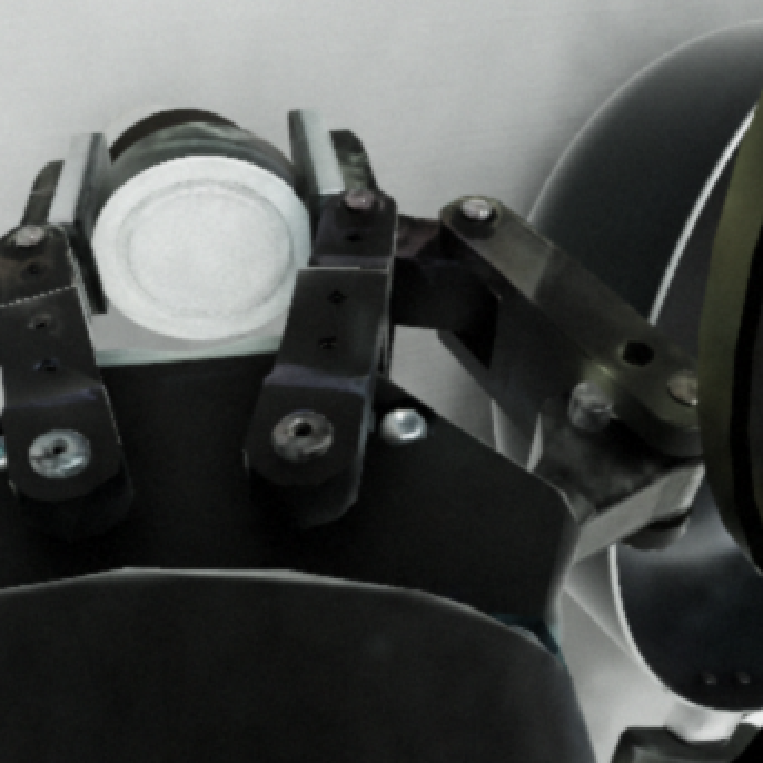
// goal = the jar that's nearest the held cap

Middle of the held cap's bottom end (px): [201, 216]
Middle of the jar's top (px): [185, 200]
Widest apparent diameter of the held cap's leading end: 211 px
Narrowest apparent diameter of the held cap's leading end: 175 px
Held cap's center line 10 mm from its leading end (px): [203, 247]
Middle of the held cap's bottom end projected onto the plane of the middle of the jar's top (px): [185, 200]
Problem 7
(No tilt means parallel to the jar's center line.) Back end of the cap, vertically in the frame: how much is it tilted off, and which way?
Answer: 26°, down
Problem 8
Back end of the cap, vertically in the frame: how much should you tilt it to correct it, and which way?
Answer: 26°, up
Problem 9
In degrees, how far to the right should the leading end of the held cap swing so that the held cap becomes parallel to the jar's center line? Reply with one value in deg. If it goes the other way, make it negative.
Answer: -5
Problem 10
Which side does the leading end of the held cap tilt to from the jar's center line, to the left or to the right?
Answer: Right
